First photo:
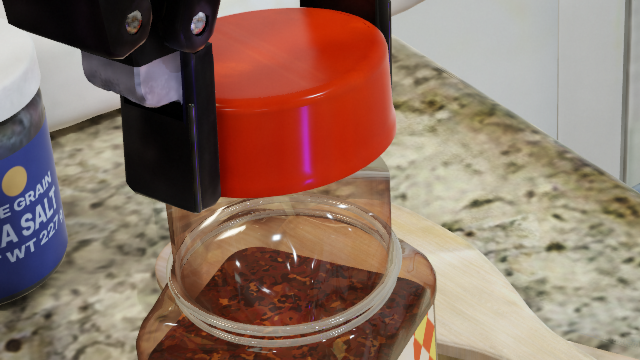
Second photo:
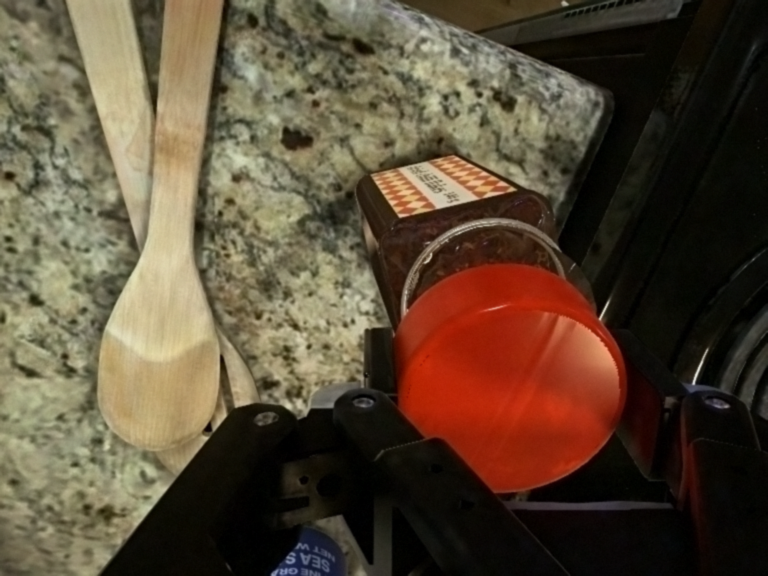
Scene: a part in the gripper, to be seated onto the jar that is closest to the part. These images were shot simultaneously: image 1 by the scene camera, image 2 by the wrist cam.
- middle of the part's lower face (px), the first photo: (272, 141)
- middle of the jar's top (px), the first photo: (277, 184)
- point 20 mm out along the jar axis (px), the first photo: (269, 107)
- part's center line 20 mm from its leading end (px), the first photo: (262, 59)
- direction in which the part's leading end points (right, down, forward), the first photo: [0.10, 0.89, 0.44]
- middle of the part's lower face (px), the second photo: (494, 358)
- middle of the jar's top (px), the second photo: (509, 330)
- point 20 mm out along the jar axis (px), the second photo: (534, 361)
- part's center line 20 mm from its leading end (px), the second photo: (510, 401)
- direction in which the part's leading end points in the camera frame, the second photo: [-0.03, -0.41, 0.91]
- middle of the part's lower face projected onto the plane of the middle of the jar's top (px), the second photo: (487, 349)
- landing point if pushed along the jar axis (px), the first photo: (274, 165)
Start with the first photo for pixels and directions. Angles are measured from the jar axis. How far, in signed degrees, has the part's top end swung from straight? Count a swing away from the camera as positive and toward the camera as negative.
+7.6°
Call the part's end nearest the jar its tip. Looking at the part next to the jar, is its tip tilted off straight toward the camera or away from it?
Its tip is tilted off toward the camera.
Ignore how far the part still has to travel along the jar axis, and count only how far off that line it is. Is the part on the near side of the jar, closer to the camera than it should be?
No
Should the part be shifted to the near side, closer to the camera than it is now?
Yes
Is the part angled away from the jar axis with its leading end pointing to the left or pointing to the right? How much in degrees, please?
right, 1.2 degrees
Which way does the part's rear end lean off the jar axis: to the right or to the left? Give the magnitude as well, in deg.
left, 1.2 degrees
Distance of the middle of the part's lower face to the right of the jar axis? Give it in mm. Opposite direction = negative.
-0.2
